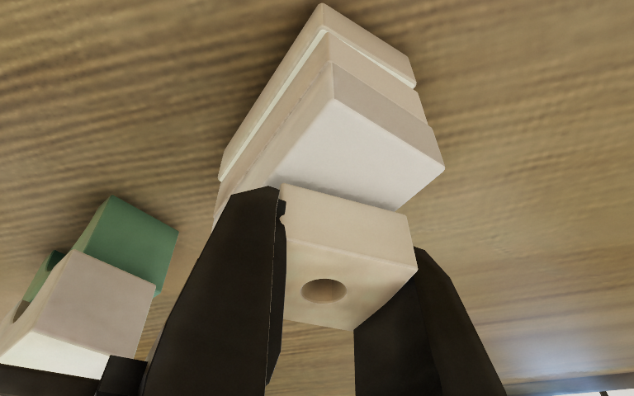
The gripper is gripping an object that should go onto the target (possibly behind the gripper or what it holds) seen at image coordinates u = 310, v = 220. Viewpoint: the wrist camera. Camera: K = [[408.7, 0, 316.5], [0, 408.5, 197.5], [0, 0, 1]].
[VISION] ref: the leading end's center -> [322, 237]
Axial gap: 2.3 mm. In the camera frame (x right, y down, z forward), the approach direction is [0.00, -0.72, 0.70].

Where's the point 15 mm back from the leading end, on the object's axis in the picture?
[324, 291]
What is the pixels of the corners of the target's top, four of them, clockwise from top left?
[332, 98], [449, 169], [297, 294], [200, 260]
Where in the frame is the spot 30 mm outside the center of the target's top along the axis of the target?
[309, 340]
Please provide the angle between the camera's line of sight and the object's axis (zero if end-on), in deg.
51°
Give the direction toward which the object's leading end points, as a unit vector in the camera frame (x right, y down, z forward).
[-0.01, -0.71, 0.70]
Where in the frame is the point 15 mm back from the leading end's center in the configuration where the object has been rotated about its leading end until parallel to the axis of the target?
[323, 291]
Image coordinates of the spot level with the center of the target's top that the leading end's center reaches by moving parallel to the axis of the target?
[322, 230]
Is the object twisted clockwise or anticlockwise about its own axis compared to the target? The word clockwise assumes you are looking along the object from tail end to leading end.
Anticlockwise
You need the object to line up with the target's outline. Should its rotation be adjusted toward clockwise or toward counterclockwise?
It should be adjusted toward clockwise.
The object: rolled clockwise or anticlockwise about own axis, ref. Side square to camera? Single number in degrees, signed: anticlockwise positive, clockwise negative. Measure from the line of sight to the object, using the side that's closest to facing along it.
-22
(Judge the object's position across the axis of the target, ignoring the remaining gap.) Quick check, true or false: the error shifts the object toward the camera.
False
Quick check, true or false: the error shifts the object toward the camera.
False
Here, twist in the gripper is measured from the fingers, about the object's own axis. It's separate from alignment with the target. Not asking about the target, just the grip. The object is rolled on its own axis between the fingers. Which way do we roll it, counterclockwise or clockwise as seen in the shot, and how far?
Clockwise, 7°
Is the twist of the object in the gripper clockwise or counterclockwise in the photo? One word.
counterclockwise
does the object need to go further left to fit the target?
yes
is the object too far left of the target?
no
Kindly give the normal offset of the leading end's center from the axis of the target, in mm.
4.8 mm
